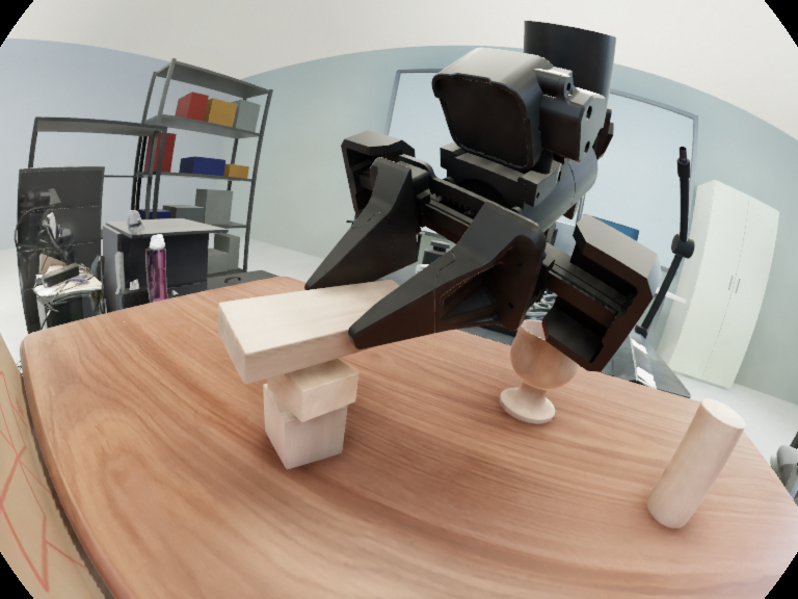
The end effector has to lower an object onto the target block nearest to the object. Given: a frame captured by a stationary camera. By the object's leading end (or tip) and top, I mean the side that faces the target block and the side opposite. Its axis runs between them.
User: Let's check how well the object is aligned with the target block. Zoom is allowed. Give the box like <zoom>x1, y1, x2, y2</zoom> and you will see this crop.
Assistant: <zoom>200, 180, 530, 510</zoom>
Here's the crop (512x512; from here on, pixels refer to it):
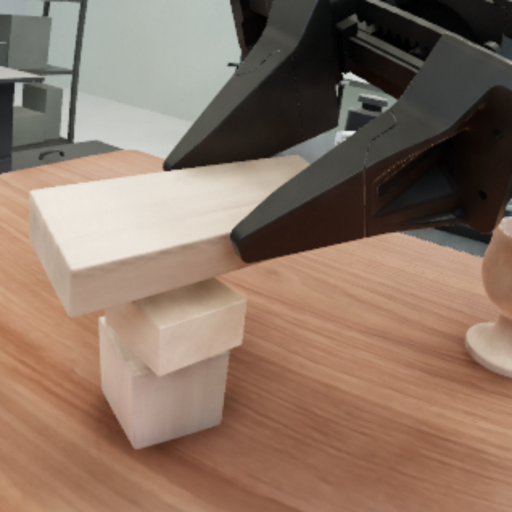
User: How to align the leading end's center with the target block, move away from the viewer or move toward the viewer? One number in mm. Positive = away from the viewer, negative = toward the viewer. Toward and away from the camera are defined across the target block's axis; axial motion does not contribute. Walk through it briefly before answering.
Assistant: Leading end at (201, 239), target block at (174, 286)
Gap along the axis ≈ 11.4 mm
Pushed straight on, it lands at (198, 276)
Its miss has a component of 12.8 px away from the viewer
Scale that way ≈ 1.72 px/mm
Offset = 12.8 / 1.72 = 7.4 mm
Answer: -7.4
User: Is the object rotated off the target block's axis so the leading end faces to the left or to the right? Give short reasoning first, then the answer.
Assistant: Leading end at (201, 239)
10 mm back along its center line: (209, 209)
If it were straight, that would be at (205, 205)
The difference has a component of 3.9 px to the right
At about 3.74 px/mm, that's 3.9 / 3.74 = 1.0 mm
Its top leans asin(1.0 / 10) = 6° that way, so its leading end points to the left
Answer: Left
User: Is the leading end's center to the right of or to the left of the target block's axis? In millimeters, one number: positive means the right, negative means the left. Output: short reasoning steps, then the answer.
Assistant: Leading end at (201, 239), target block at (174, 286)
Gap along the axis ≈ 11.4 mm
Pushed straight on, it lands at (198, 276)
Its miss has a component of 22.9 px to the right
Scale that way ≈ 3.6 px/mm
Offset = 22.9 / 3.6 = 6.4 mm
Answer: 6.4
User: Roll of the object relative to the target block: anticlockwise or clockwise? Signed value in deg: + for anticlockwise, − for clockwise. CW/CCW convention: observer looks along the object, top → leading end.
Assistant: -1
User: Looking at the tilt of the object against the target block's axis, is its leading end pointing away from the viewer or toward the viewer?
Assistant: Away
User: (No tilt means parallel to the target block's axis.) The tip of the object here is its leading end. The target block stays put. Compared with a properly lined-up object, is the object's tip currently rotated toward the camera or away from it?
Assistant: The tip is rotated 13° away from the camera.
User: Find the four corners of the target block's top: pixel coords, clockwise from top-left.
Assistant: (102, 273), (187, 255), (250, 299), (158, 328)
